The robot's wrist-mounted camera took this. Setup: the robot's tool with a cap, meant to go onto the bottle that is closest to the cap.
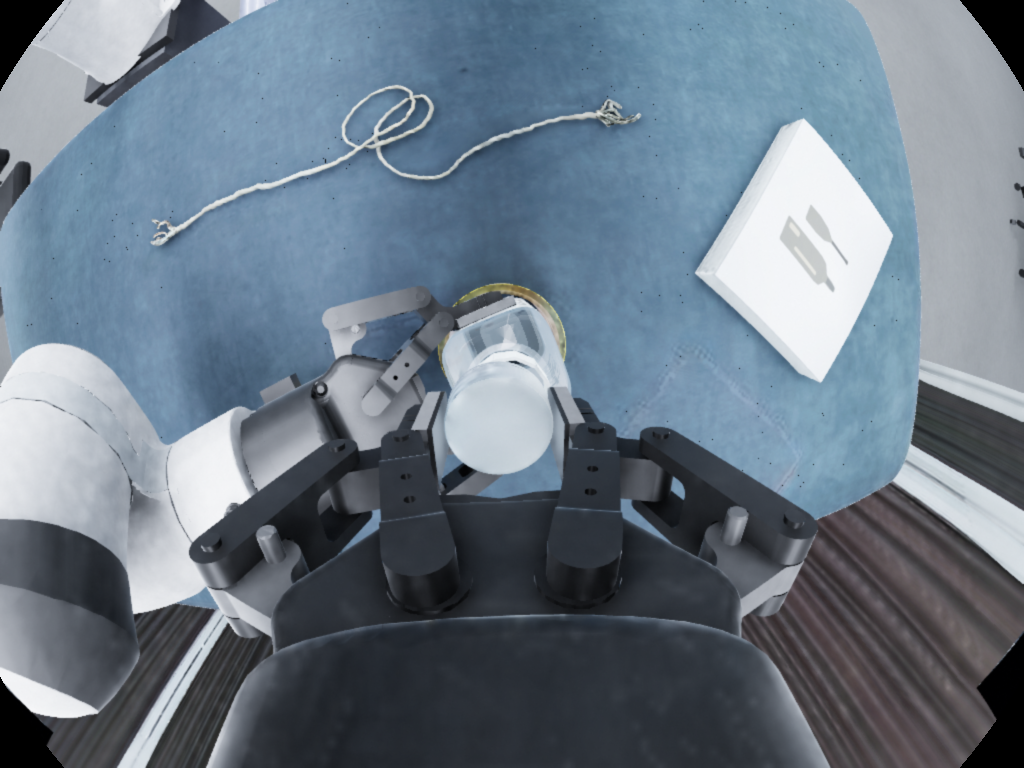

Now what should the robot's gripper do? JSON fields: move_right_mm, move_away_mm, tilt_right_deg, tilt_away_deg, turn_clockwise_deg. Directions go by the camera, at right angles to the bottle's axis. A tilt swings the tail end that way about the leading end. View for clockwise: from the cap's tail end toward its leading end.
{"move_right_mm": 4.7, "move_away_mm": -3.3, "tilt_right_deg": 0, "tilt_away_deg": -5, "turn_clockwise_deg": 0}
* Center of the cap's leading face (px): (498, 409)
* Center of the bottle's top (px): (509, 398)
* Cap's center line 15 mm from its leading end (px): (498, 425)
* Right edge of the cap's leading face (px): (548, 407)
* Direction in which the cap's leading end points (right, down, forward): [-0.04, -0.33, 0.94]
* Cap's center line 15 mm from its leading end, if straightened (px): (498, 422)
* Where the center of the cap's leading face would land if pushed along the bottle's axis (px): (498, 407)
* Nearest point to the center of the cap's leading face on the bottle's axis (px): (509, 401)
